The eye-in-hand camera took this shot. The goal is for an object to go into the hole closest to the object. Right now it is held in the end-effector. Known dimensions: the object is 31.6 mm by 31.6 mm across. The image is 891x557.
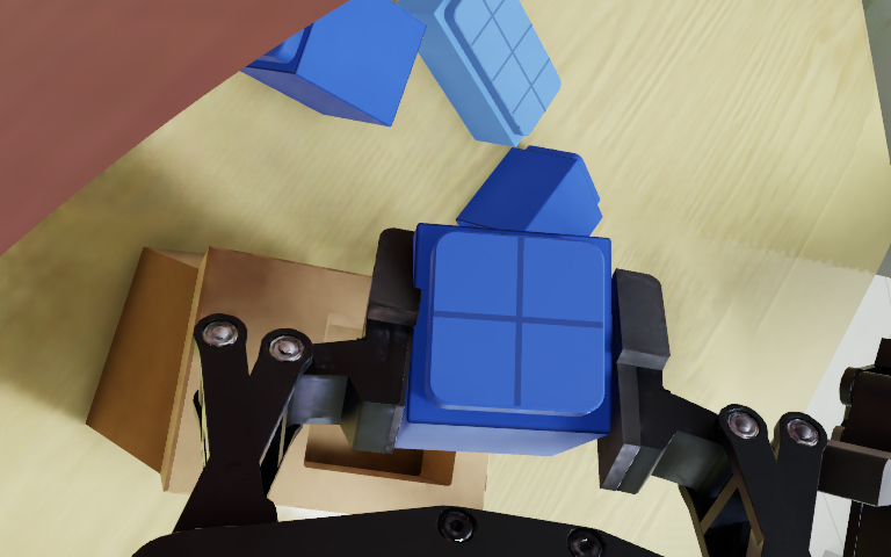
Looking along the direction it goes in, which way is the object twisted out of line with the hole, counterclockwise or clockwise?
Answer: It's twisted 4° counterclockwise out of line.
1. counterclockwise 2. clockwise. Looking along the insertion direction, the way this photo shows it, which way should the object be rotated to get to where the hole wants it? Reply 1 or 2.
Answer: 2
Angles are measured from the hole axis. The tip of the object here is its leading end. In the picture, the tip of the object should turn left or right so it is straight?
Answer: left
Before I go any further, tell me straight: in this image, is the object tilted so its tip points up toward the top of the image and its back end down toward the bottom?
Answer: No
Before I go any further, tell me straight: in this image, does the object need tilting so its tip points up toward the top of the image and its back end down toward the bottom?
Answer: Yes
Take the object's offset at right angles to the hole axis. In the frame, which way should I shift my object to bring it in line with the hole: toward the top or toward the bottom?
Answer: bottom
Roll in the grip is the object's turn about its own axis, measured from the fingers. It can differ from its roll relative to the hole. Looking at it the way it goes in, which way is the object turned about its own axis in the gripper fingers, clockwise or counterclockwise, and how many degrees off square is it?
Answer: 6° counterclockwise
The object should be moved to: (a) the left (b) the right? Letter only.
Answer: a
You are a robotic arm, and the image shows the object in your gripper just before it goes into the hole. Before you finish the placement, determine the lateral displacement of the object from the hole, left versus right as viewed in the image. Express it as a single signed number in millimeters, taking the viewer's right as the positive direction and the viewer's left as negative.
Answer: +8.4 mm
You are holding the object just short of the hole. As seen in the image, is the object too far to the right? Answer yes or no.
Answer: Yes
